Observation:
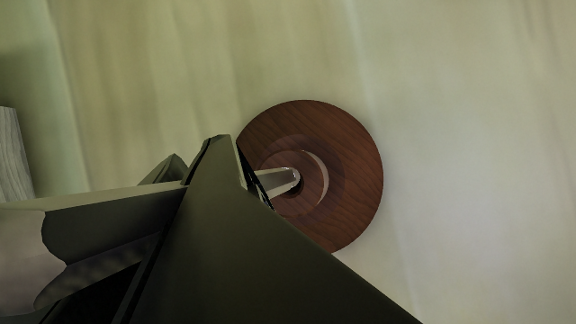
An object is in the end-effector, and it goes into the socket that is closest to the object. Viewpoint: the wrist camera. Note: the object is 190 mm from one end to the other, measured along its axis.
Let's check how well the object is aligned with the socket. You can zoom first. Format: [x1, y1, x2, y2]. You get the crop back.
[240, 140, 340, 240]
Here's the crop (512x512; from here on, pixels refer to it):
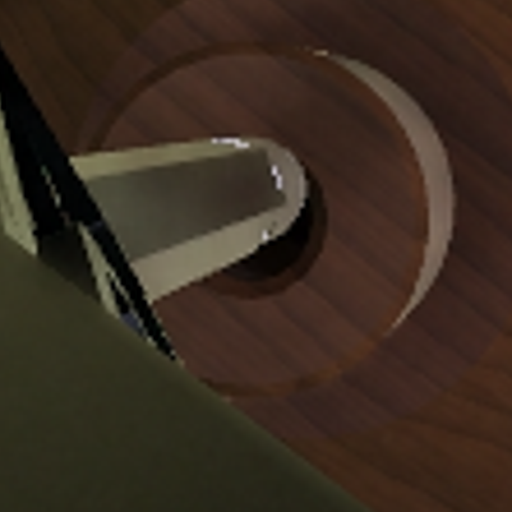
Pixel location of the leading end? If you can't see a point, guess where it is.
[261, 187]
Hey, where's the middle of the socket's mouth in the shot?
[248, 219]
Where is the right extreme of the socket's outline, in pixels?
[319, 219]
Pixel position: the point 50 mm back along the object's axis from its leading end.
[160, 215]
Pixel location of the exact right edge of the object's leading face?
[307, 187]
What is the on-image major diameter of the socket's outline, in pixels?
143 px
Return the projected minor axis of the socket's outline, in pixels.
139 px
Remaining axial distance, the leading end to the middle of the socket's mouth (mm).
Can't tell exactly when looking along the axis: probably 0 to 19 mm. A side view would settle it.
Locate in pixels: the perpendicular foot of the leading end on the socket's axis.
[246, 219]
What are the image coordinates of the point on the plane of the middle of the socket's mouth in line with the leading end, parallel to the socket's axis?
[262, 186]
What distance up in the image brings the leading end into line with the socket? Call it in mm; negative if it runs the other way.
-2.4
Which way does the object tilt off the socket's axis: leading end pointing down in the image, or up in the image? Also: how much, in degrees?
0 deg
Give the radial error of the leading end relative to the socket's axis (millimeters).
2.6 mm
